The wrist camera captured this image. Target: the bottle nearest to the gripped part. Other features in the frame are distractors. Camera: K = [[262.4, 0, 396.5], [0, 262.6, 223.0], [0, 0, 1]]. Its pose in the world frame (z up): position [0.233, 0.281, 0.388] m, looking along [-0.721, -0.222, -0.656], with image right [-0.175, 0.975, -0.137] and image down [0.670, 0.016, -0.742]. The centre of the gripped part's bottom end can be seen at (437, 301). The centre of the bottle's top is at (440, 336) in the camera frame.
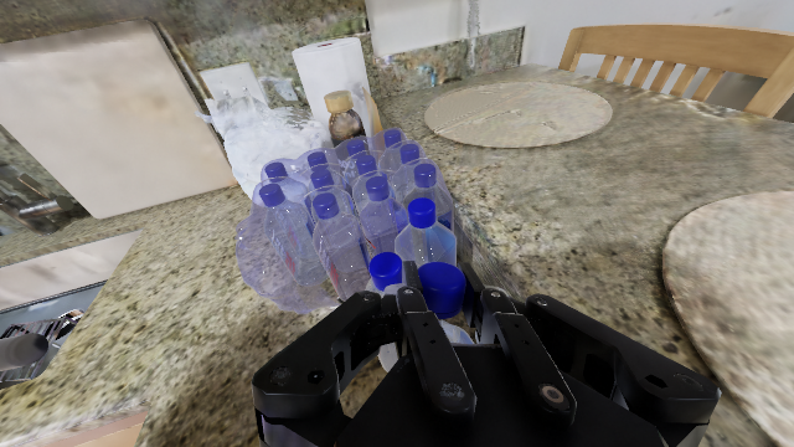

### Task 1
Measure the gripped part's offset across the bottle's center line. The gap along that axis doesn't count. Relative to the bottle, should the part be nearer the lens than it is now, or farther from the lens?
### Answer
Nearer
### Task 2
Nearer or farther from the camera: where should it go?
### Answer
nearer
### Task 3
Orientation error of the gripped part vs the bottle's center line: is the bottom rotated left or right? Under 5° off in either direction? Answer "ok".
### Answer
Left
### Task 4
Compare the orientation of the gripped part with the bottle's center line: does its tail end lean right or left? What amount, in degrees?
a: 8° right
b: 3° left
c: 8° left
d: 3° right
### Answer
a
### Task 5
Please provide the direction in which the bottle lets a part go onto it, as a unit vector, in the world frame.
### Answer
[0.00, 0.00, -1.00]
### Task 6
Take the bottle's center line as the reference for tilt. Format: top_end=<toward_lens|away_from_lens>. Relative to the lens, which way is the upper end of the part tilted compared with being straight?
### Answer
top_end=away_from_lens
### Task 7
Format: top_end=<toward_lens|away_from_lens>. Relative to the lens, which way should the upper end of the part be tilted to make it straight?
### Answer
top_end=toward_lens
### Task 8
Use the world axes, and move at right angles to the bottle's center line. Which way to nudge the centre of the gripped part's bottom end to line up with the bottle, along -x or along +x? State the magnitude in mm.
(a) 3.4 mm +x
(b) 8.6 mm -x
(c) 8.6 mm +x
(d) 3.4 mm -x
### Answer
c
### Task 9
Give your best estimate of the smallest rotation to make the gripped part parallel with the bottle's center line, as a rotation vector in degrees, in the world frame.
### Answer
[6, 19, 0]
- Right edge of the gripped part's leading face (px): (462, 303)
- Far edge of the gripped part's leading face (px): (435, 286)
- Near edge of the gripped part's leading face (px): (439, 319)
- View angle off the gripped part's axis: 50°
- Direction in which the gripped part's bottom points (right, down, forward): [-0.03, 0.91, 0.41]
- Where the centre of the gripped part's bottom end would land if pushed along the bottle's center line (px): (438, 324)
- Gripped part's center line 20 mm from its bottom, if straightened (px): (436, 281)
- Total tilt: 20°
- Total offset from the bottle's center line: 8.7 mm
